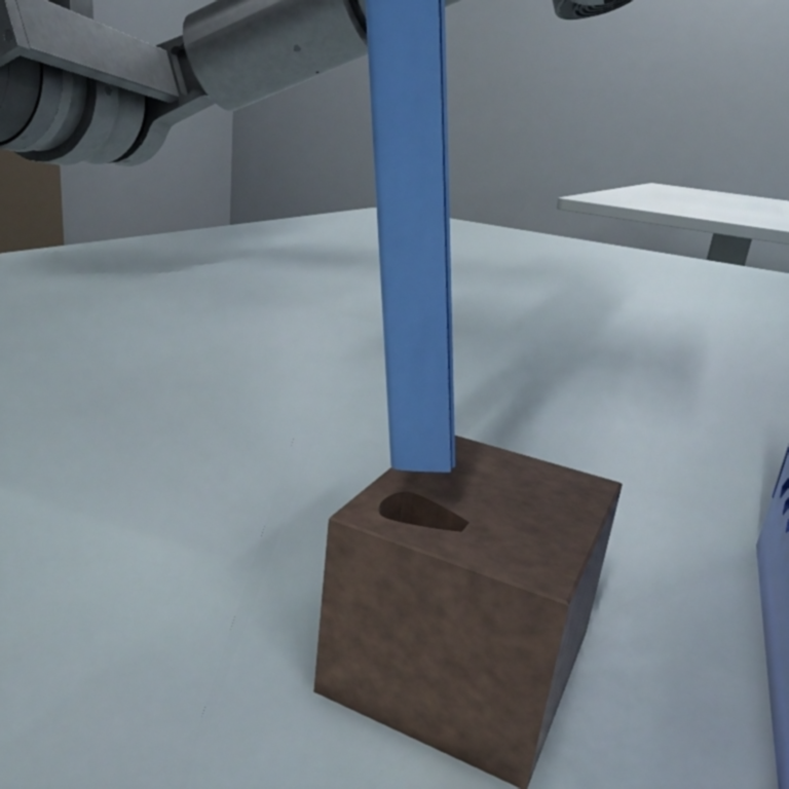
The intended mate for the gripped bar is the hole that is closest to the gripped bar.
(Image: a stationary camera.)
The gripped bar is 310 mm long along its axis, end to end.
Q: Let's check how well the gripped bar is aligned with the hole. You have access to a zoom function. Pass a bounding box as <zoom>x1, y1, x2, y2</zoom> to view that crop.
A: <zoom>250, 230, 590, 570</zoom>
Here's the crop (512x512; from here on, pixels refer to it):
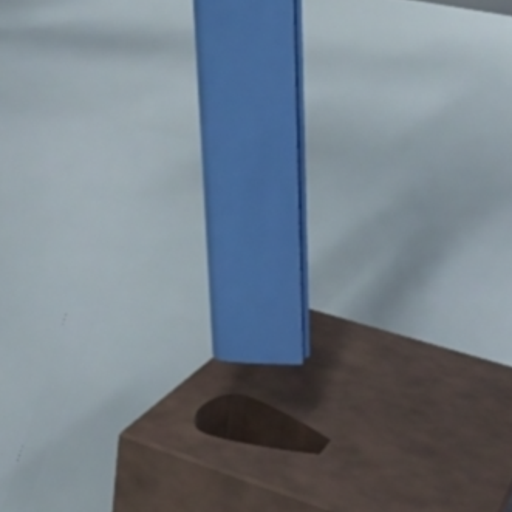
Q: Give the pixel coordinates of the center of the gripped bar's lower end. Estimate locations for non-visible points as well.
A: x=260, y=353
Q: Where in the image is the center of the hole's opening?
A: x=262, y=425
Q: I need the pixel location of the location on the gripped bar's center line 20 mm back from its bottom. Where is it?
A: x=254, y=206
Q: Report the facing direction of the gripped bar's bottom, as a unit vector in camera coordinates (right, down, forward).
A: [0.05, 0.94, 0.33]
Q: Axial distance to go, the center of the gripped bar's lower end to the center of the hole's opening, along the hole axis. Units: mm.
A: 9.7 mm
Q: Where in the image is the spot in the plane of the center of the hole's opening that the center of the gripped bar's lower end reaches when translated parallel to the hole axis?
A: x=251, y=418
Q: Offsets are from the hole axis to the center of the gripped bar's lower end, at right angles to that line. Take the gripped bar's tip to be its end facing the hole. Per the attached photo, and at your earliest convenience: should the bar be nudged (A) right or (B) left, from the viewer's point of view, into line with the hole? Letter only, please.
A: A
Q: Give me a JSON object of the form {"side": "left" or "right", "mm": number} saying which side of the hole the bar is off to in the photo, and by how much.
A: {"side": "left", "mm": 1.5}
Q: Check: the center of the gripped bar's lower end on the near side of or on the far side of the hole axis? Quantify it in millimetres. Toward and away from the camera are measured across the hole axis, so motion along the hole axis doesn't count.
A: far side, 1.6 mm
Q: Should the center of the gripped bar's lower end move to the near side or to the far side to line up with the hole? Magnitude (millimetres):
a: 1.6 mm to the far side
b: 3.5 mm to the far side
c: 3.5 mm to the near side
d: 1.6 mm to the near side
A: d
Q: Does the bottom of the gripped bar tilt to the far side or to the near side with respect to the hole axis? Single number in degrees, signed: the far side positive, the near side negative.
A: -1
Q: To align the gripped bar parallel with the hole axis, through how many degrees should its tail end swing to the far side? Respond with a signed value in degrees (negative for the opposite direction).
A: -1
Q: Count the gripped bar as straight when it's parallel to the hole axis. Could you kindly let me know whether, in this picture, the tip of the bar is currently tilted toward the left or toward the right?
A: The tip is tilted toward the right.
